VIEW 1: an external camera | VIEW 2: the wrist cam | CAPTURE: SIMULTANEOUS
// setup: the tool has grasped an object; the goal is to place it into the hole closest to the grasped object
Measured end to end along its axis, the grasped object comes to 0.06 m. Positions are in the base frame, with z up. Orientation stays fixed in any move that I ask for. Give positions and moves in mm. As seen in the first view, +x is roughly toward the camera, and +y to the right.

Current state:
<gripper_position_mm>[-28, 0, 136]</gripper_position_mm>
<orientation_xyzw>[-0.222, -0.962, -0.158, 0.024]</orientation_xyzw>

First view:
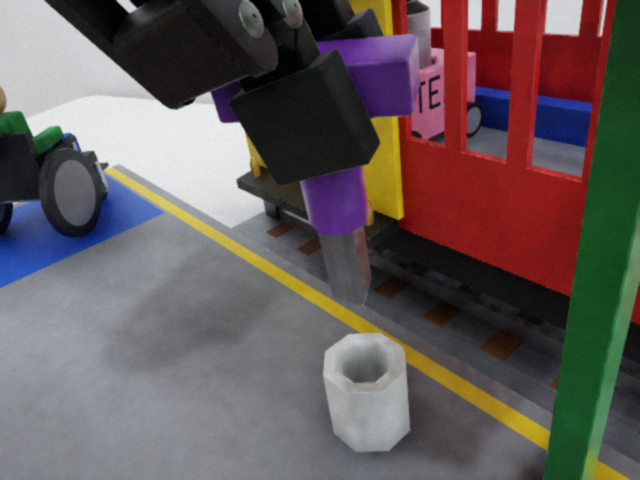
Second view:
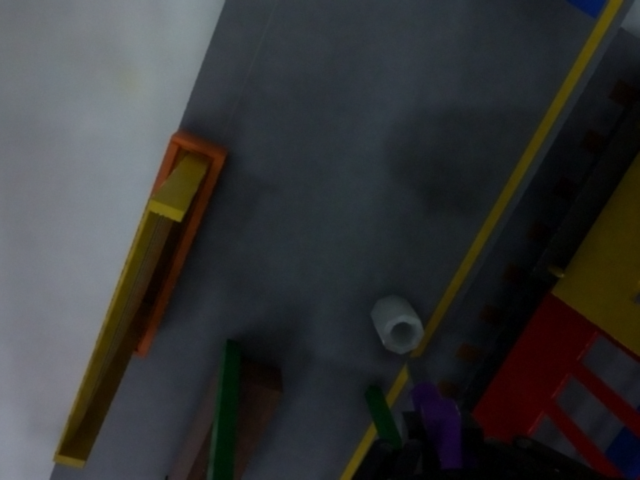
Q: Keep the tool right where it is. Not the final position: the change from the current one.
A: [0, 0, 0]
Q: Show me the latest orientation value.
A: [-0.222, -0.962, -0.158, 0.024]
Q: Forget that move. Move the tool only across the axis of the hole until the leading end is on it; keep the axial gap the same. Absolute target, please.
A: [-30, 1, 136]
